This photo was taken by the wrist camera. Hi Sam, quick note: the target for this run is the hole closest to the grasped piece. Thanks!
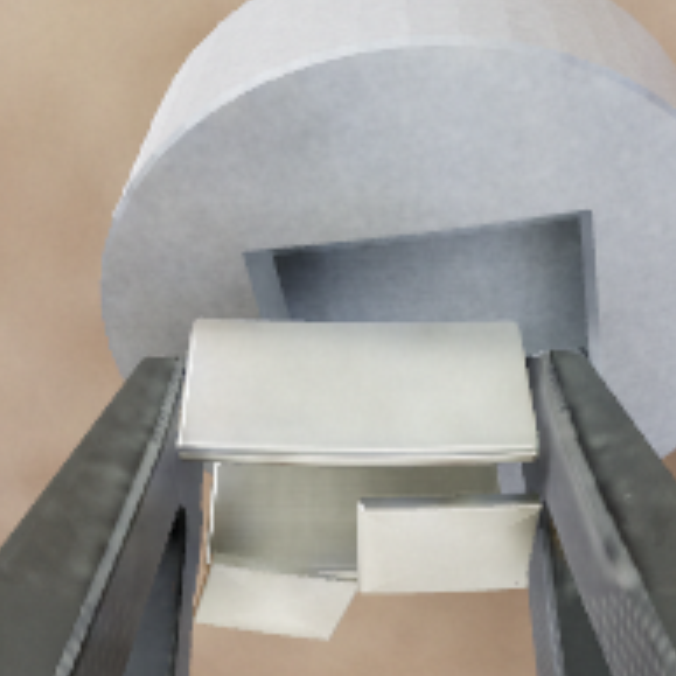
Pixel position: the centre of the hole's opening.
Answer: [434, 341]
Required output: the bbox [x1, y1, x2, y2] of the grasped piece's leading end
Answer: [195, 307, 515, 441]
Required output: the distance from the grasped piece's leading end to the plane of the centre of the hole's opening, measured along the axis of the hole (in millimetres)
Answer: 7.5 mm
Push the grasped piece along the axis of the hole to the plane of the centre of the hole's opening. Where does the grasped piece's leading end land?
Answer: [357, 338]
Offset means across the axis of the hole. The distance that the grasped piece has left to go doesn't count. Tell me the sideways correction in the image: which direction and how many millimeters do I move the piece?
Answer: Right, 8.8 mm
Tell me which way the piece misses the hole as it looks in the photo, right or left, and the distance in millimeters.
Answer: Left, 8.8 millimeters
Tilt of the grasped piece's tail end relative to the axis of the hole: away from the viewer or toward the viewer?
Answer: away
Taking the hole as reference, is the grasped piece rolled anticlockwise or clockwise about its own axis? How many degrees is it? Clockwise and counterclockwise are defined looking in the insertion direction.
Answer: clockwise, 10°
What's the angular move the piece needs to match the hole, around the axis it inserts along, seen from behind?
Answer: 10 degrees counterclockwise
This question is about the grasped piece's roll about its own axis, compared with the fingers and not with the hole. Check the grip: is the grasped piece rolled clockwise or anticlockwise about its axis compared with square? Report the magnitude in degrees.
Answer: 0°
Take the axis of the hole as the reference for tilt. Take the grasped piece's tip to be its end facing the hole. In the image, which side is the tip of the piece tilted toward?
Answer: Left
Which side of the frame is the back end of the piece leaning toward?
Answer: Right
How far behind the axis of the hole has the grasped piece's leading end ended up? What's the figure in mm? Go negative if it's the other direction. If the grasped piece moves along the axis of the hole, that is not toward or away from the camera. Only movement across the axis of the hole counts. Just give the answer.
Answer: -0.5
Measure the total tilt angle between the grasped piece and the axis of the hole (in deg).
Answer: 9°
